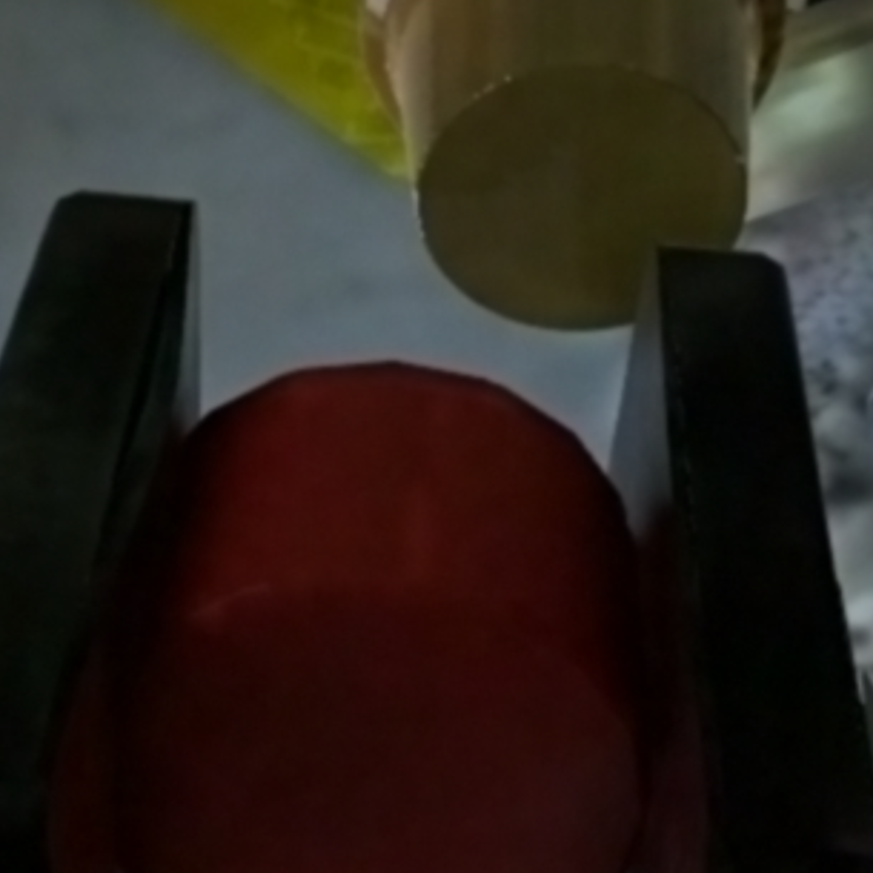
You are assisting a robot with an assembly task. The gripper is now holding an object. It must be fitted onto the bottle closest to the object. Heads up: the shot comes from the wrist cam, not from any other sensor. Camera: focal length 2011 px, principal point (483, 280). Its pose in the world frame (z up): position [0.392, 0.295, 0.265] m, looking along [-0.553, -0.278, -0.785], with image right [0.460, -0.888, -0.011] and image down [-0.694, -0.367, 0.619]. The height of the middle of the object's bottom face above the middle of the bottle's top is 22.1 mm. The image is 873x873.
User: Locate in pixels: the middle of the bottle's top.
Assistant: (581, 205)

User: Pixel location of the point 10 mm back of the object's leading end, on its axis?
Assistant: (374, 717)

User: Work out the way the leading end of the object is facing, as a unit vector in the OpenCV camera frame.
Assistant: [0.01, -0.55, 0.83]

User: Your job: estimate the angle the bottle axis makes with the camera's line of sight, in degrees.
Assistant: 36 deg

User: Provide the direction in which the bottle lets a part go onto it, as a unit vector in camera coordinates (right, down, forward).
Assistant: [0.01, -0.62, 0.79]

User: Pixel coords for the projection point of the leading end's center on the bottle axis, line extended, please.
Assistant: (594, 490)

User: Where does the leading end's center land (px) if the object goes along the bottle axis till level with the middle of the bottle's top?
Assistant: (405, 273)

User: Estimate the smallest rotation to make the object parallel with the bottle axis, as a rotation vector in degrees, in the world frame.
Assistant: [2, -4, 0]

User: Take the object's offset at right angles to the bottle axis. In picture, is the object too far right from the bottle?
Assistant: No

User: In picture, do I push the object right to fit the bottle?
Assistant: Yes

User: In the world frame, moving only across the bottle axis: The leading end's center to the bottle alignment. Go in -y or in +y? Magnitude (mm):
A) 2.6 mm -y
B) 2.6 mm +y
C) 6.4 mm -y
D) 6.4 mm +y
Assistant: C

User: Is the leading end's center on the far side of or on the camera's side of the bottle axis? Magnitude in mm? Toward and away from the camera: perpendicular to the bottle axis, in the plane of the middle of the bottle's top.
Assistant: far side, 4.9 mm

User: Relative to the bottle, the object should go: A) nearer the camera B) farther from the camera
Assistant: A

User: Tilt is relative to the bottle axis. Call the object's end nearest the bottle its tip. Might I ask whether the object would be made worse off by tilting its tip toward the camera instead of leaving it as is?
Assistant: No

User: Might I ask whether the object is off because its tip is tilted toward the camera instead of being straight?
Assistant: No

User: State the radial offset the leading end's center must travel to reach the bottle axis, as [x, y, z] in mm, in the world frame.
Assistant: [8.7, -6.4, 0.0]

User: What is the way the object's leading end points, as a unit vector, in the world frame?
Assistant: [-0.07, -0.04, -1.00]
